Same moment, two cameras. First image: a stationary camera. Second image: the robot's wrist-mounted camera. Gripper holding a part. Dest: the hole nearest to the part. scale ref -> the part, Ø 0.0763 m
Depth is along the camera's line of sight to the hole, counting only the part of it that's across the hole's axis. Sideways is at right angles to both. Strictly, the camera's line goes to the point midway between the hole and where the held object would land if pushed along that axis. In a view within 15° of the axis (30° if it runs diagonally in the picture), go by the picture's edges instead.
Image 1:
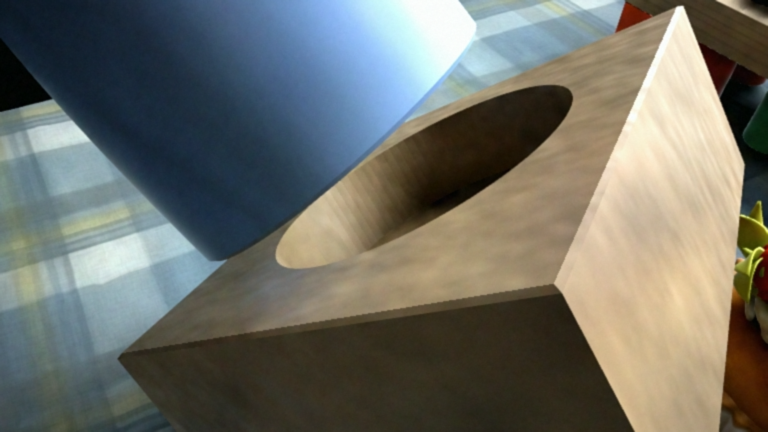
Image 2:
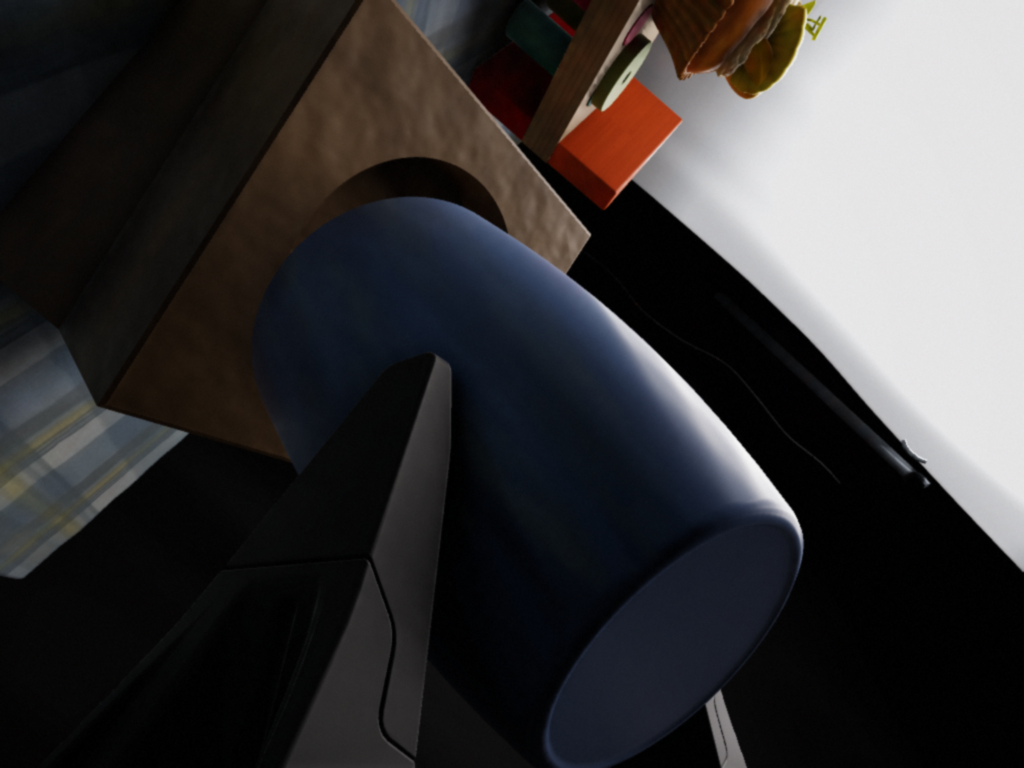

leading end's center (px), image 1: [339, 141]
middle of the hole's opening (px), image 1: [415, 169]
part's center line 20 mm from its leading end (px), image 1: [278, 71]
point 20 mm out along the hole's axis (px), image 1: [373, 94]
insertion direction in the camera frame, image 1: [0.50, 0.82, 0.28]
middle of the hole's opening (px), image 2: [409, 296]
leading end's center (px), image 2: [403, 340]
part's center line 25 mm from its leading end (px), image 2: [443, 384]
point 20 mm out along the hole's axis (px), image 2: [450, 321]
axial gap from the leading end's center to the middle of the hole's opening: 15 mm
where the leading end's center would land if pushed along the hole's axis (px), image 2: [374, 319]
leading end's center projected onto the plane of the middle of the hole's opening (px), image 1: [374, 198]

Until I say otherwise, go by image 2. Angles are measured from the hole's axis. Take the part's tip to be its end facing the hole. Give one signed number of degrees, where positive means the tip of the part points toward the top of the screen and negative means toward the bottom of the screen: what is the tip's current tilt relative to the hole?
7

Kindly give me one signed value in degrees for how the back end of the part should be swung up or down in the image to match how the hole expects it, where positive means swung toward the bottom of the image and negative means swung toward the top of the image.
-7°

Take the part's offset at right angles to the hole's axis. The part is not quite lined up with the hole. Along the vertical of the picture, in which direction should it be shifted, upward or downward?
Upward

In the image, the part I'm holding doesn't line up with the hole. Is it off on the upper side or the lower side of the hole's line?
lower

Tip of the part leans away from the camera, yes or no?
Yes

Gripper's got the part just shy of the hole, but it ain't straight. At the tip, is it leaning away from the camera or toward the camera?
Away

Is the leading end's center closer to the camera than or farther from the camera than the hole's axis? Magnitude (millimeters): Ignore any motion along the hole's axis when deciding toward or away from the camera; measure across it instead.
6 mm closer

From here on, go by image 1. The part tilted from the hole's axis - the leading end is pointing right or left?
right

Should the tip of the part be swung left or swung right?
It should be swung left.
